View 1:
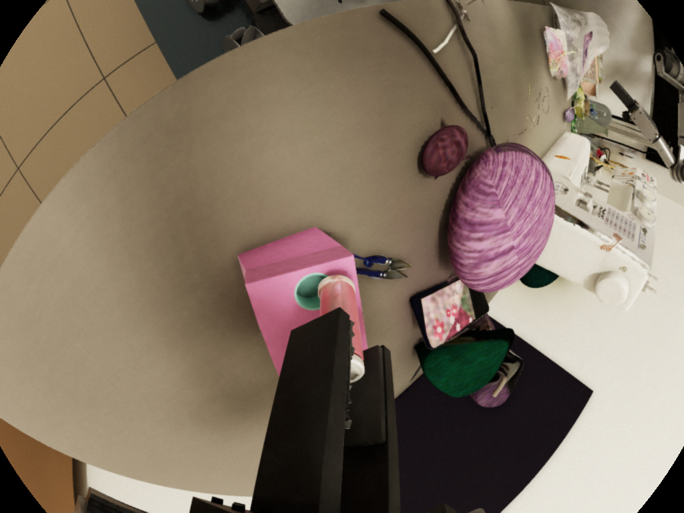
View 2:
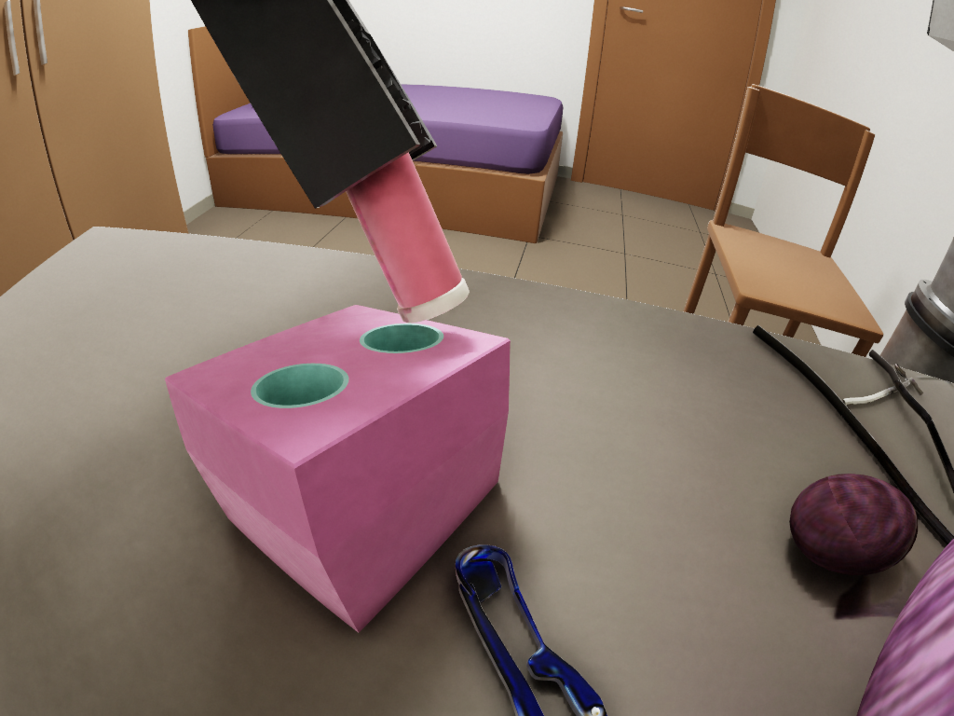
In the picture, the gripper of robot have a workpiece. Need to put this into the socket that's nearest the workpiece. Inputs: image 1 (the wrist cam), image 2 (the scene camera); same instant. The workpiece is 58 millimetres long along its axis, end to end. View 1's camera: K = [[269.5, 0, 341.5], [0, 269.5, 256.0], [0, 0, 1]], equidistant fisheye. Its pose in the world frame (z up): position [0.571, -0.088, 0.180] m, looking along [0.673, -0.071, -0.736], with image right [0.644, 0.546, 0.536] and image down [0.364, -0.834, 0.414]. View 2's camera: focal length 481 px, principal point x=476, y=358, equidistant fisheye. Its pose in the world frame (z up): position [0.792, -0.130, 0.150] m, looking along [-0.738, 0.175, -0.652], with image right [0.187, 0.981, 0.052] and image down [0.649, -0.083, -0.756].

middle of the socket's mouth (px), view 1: x=315, y=292
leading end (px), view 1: x=336, y=288
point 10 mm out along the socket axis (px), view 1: x=319, y=299
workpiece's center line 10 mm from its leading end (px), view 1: x=336, y=300
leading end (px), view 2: x=435, y=306
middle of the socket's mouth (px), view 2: x=401, y=337
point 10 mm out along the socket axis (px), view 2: x=399, y=305
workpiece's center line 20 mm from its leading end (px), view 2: x=407, y=242
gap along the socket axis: 10 mm
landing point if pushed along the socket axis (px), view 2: x=437, y=340
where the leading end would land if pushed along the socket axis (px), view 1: x=331, y=282
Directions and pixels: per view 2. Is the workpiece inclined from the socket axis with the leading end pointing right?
yes
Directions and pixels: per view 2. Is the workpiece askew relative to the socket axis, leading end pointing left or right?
right
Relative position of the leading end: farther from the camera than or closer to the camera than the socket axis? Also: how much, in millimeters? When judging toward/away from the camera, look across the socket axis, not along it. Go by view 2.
5 mm closer
